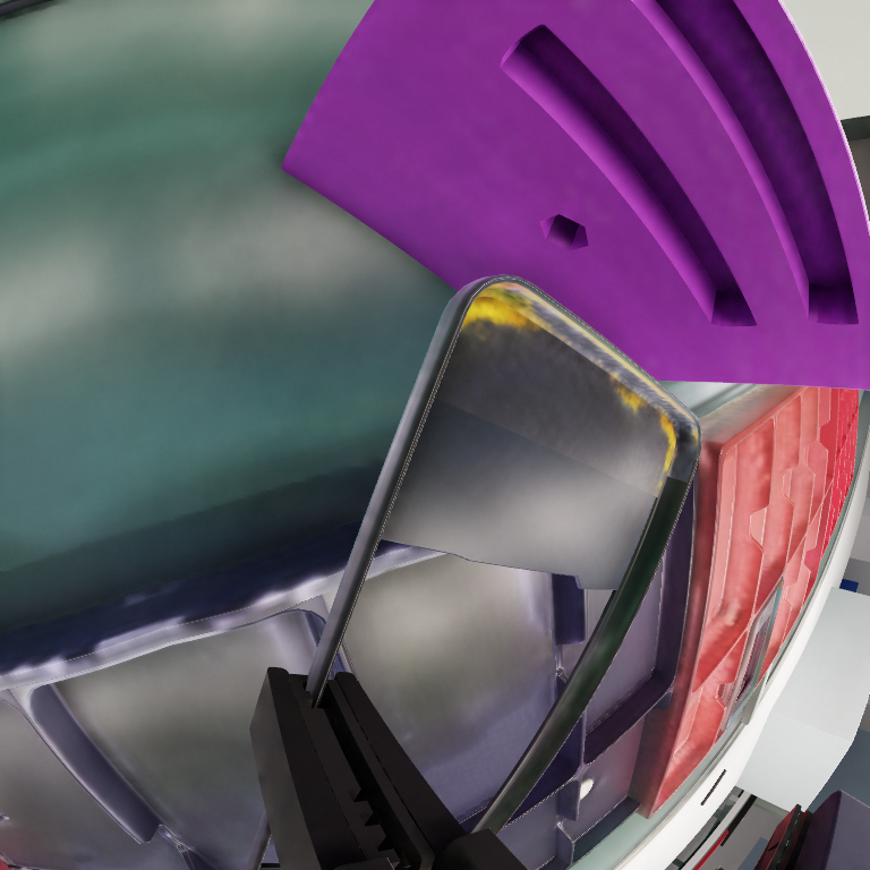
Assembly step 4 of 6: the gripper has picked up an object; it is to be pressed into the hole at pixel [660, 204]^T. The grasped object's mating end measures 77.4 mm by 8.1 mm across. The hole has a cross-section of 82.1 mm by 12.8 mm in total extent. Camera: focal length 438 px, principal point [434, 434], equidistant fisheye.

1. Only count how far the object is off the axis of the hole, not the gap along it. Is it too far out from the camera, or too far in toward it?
Too far out from the camera, 16 mm.

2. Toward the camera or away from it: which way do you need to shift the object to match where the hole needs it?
Toward

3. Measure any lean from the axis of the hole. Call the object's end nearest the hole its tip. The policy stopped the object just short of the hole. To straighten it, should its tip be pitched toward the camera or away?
Its tip should be pitched away from the camera.

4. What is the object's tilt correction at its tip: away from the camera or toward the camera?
The tip needs 10° away from the camera.
